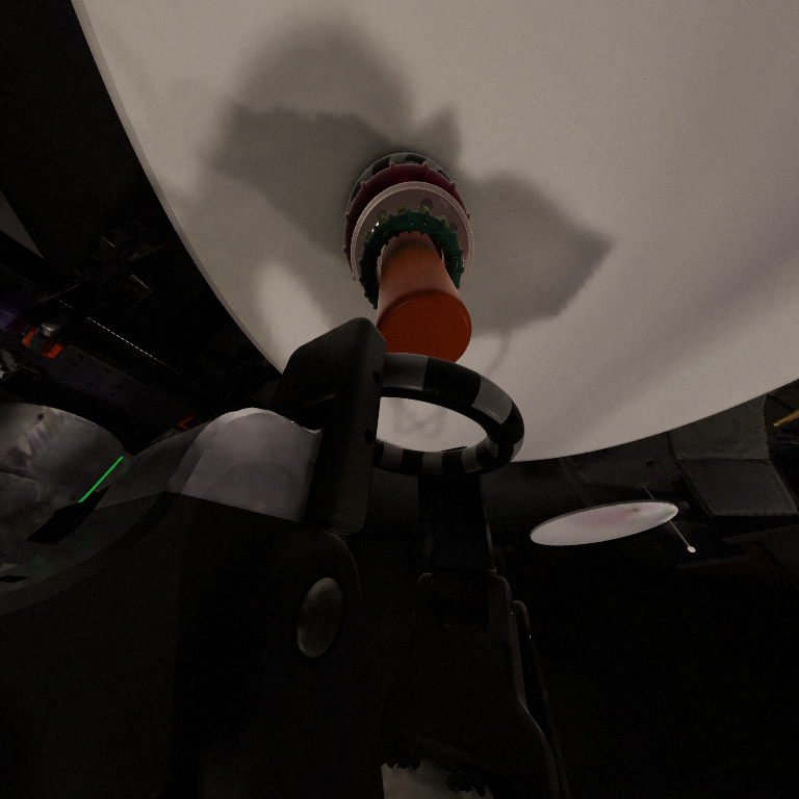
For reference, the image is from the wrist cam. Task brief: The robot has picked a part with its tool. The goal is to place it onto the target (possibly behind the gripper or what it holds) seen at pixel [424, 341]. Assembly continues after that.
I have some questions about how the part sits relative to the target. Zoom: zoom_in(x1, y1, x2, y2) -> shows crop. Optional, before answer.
zoom_in(210, 190, 570, 550)
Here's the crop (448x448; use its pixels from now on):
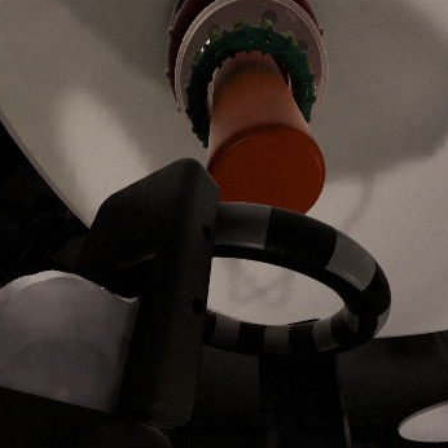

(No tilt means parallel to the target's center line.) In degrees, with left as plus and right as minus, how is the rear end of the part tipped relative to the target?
+14°

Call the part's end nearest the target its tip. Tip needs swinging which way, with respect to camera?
Away from the camera.

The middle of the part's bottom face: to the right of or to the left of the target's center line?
Left

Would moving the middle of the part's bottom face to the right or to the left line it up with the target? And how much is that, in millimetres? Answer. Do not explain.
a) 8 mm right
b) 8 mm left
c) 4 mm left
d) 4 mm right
a

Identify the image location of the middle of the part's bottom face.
(251, 283)

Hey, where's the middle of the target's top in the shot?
(266, 188)

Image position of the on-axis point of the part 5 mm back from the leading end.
(248, 301)

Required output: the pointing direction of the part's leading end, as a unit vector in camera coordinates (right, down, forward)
[0.18, -0.82, 0.55]

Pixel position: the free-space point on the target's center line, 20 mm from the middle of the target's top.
(273, 227)

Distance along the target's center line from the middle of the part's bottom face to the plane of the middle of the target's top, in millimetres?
40 mm

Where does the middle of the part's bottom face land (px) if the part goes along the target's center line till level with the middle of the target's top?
(243, 191)

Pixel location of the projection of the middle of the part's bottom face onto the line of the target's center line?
(283, 279)

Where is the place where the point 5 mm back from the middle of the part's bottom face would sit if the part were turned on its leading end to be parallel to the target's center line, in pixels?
(253, 299)
